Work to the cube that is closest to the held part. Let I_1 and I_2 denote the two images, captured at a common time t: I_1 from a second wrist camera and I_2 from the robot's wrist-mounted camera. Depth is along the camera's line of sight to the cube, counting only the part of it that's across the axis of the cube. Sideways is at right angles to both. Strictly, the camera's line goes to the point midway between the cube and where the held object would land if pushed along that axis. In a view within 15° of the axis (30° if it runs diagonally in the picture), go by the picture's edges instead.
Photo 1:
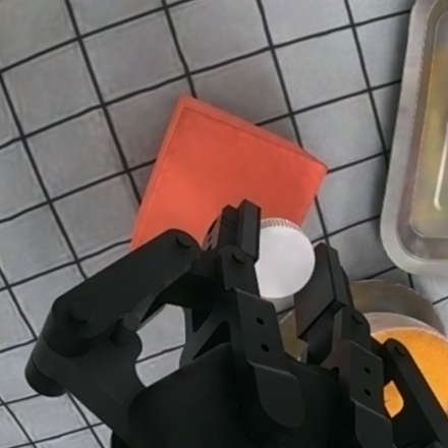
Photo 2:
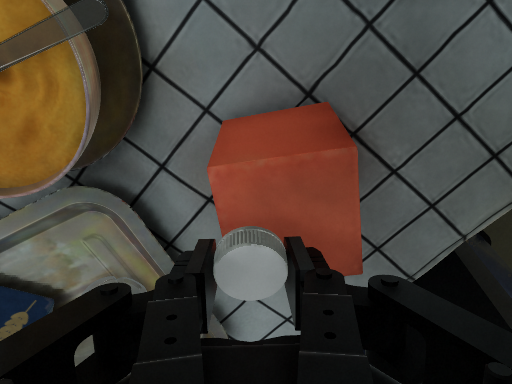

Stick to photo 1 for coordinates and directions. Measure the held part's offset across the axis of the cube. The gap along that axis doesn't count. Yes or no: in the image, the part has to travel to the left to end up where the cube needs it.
Yes
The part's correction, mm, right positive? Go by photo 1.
-10.2 mm
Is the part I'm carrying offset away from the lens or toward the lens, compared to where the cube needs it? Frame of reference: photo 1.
It's offset away from the lens.
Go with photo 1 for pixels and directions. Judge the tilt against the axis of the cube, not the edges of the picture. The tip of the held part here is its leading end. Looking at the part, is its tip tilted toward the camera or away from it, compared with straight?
away
